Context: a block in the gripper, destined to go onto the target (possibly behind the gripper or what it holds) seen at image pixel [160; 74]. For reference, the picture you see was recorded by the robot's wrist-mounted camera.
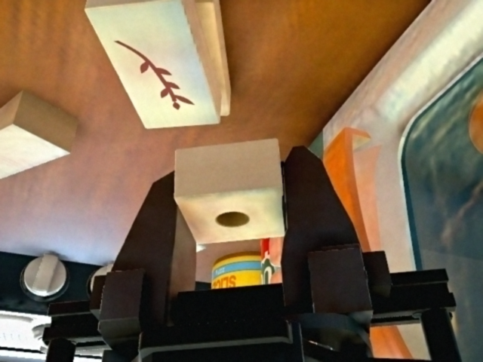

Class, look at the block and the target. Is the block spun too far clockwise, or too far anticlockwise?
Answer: clockwise

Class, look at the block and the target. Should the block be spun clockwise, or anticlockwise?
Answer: anticlockwise

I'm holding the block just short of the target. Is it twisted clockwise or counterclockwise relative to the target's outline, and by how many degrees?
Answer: Clockwise, 2 degrees.

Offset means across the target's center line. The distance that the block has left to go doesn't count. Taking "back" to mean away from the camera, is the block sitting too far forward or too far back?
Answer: too far forward

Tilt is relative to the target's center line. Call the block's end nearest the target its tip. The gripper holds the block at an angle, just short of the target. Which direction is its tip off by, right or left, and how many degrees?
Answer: Left, 4 degrees

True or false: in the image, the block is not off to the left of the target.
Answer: True

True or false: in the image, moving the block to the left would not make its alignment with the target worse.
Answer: True
